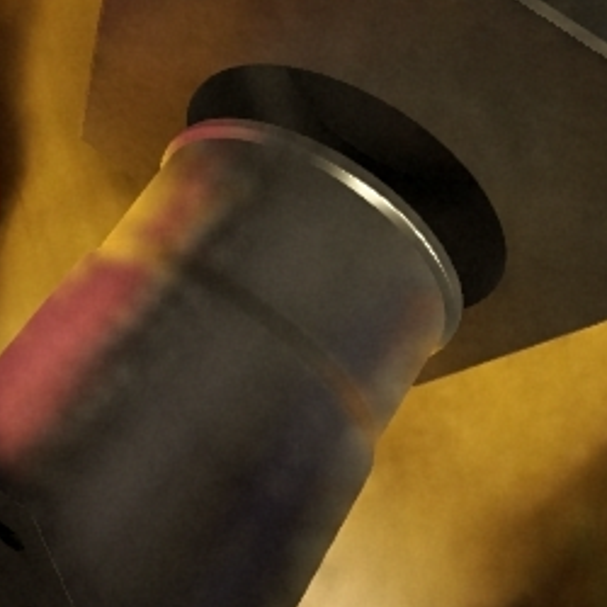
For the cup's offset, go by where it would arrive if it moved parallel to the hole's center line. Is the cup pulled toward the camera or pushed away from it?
pushed
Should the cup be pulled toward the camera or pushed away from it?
pulled
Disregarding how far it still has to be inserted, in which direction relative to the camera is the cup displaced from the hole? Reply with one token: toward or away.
away
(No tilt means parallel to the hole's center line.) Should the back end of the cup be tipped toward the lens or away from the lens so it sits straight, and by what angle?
Away from the lens, 2°
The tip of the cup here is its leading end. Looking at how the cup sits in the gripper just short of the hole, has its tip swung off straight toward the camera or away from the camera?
Its tip has swung 2° away from the camera.
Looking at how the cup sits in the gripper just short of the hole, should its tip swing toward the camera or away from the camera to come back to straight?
Its tip should swing 2° toward the camera.
